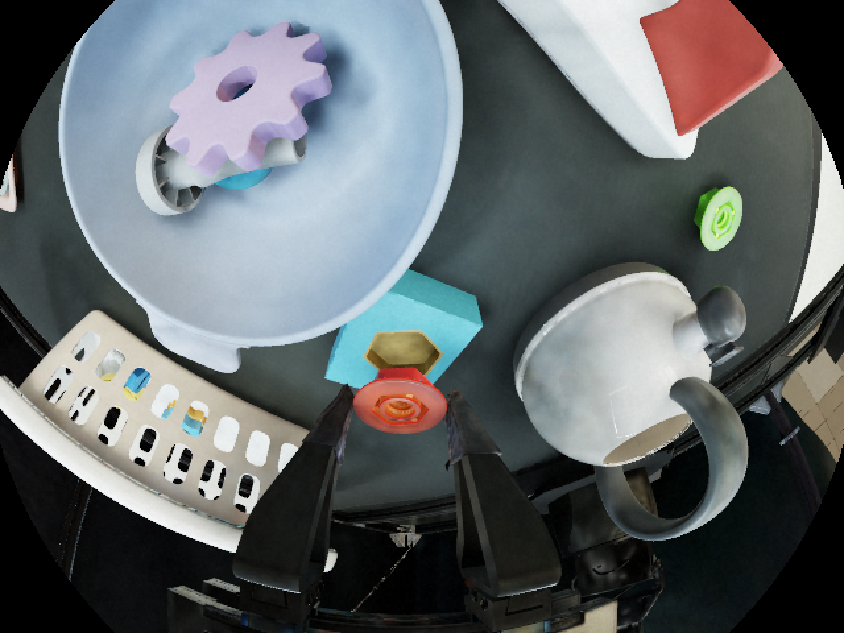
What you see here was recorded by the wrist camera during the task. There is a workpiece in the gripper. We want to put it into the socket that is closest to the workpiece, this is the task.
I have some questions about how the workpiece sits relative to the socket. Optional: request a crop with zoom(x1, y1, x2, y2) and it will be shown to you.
zoom(340, 310, 480, 450)
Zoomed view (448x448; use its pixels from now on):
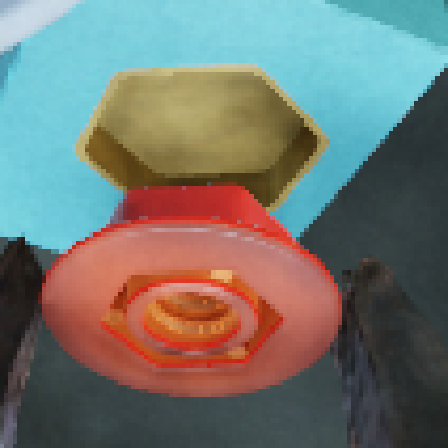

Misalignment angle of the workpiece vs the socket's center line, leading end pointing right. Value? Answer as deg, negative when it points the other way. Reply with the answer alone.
1

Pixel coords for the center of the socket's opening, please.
(200, 147)

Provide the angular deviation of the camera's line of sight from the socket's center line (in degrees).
49 deg

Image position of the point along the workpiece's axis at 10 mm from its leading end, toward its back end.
(191, 308)

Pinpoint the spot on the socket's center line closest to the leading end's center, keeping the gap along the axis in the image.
(197, 247)

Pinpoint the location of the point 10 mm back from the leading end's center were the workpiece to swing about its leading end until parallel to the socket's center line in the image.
(192, 312)

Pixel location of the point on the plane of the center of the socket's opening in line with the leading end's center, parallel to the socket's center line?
(198, 147)

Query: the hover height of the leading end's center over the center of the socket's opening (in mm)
17.4 mm

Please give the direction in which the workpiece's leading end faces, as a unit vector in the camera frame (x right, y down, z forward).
[-0.01, -0.60, 0.80]

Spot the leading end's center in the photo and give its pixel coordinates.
(194, 247)
